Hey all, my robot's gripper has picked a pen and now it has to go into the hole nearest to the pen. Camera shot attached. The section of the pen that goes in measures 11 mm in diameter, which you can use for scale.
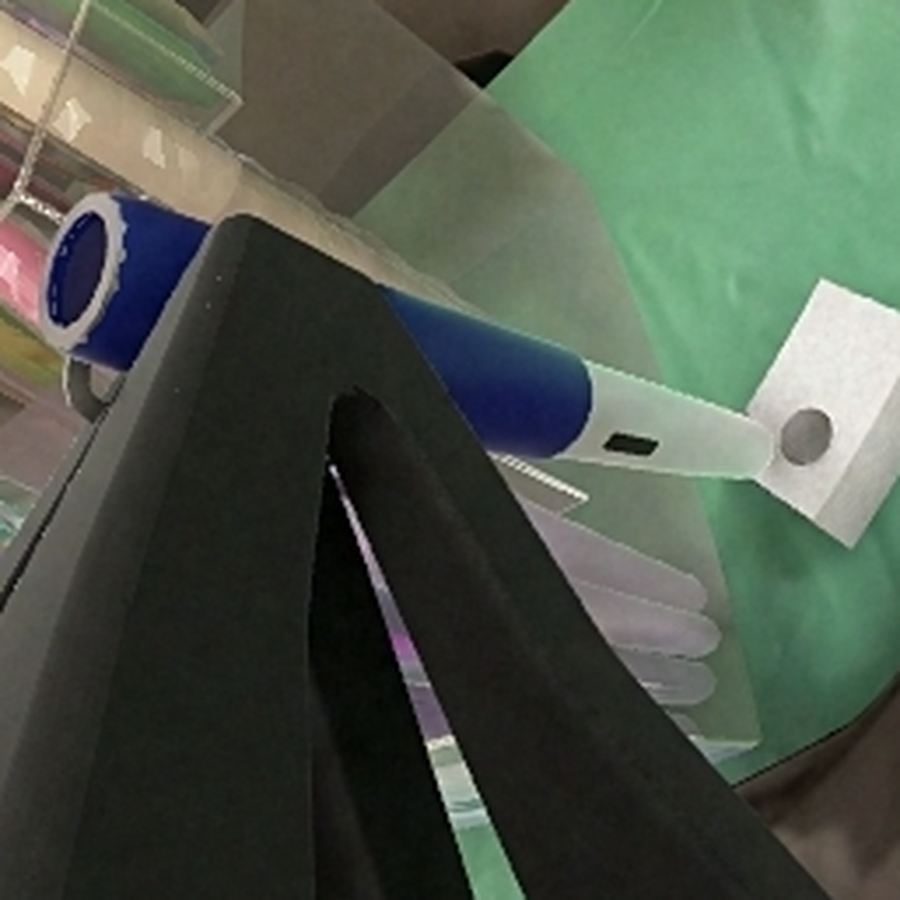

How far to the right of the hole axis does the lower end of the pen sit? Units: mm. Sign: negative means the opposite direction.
-7.4

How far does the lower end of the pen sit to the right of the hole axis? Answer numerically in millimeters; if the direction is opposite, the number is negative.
-7.4

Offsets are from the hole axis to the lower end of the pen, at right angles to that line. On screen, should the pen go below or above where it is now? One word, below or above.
above

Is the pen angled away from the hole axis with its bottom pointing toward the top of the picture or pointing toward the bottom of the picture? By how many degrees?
14° up

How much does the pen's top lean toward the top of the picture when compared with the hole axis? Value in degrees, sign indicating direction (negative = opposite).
-14

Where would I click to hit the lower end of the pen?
[753, 450]

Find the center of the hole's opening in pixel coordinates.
[805, 436]

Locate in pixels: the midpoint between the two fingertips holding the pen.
[255, 304]

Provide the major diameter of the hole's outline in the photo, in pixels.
61

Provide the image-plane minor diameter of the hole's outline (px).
50

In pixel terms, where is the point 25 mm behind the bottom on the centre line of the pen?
[710, 441]

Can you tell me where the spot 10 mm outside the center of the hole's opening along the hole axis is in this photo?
[790, 422]

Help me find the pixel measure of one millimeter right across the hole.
4.8

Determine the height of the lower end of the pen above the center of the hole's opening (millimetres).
19.0

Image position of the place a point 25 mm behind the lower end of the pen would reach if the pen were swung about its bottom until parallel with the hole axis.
[699, 409]

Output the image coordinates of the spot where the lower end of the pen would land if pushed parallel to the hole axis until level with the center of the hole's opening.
[786, 476]
